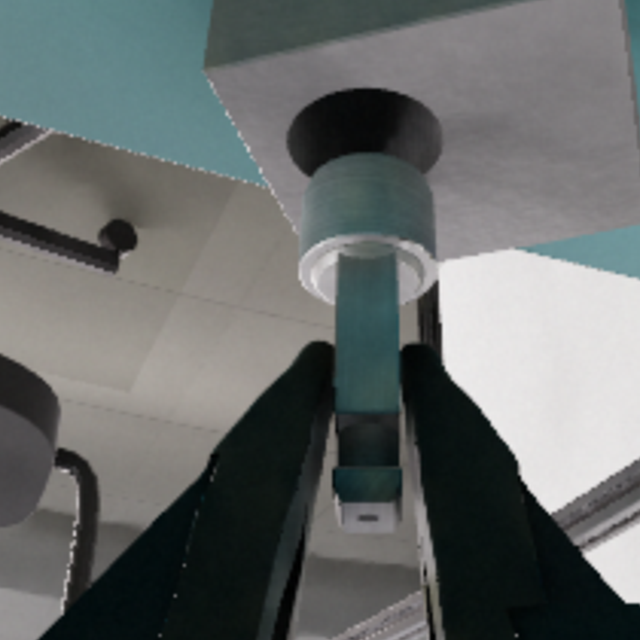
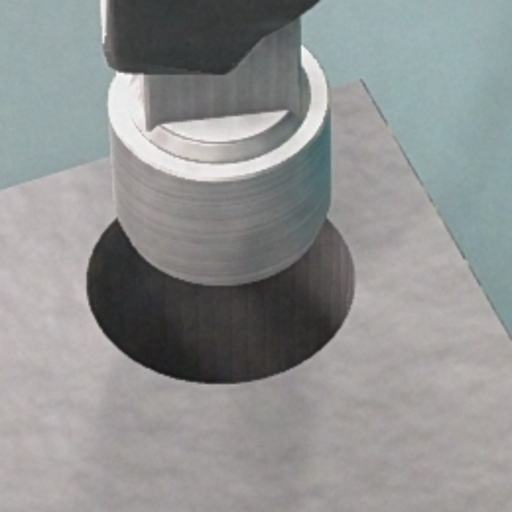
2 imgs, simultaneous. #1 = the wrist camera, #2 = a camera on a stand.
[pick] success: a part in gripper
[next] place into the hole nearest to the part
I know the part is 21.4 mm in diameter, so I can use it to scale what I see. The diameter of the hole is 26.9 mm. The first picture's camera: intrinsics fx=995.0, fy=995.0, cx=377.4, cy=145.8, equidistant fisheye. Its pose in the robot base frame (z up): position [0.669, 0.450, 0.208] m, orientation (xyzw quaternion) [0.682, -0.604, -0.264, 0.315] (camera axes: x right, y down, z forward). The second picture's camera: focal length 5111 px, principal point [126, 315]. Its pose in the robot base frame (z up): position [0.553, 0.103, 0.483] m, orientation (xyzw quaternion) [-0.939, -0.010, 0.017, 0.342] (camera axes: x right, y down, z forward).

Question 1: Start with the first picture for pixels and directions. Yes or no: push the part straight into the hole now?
Yes. It's lined up and straight, so push it straight in.
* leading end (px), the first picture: [368, 190]
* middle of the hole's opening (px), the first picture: [365, 143]
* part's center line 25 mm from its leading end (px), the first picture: [368, 321]
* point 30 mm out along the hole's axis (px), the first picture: [368, 290]
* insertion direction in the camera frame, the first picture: [-0.02, -0.75, 0.66]
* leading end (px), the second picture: [223, 212]
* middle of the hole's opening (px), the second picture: [220, 280]
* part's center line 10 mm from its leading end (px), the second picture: [220, 143]
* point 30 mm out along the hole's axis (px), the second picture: [217, 76]
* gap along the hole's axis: 1.05 cm
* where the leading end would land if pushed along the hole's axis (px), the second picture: [224, 282]
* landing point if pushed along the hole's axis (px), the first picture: [367, 142]
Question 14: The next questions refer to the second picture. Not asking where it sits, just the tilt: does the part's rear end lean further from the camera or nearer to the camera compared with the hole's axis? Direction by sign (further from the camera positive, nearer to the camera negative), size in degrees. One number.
+1
